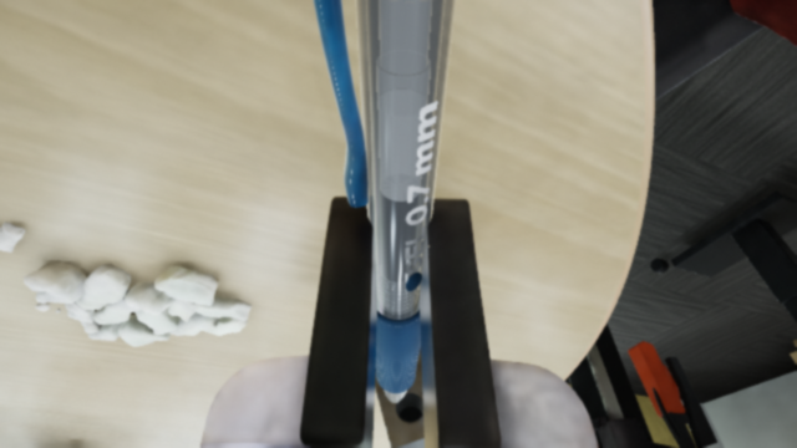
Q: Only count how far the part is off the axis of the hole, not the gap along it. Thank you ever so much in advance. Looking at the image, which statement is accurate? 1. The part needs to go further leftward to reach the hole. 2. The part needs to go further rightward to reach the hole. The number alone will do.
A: 2
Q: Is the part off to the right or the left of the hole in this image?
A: The left
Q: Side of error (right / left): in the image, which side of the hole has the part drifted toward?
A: Left
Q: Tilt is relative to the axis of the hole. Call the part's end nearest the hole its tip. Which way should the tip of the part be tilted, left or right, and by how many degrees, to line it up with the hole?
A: Right, 3 degrees
